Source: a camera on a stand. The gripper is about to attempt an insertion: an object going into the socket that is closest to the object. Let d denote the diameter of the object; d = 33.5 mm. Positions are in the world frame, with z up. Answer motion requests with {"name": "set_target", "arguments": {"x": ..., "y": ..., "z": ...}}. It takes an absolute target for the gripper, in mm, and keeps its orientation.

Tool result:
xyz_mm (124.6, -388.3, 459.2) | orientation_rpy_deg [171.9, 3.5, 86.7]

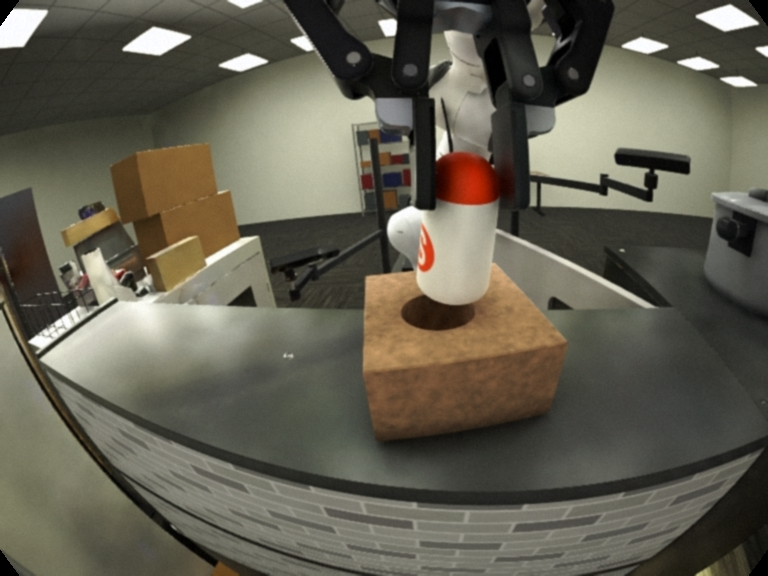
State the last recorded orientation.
[171.9, 3.5, 86.7]

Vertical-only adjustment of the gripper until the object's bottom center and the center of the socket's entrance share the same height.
{"name": "set_target", "arguments": {"x": 124.6, "y": -388.3, "z": 449.8}}

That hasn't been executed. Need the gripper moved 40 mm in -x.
{"name": "set_target", "arguments": {"x": 84.6, "y": -388.3, "z": 459.2}}
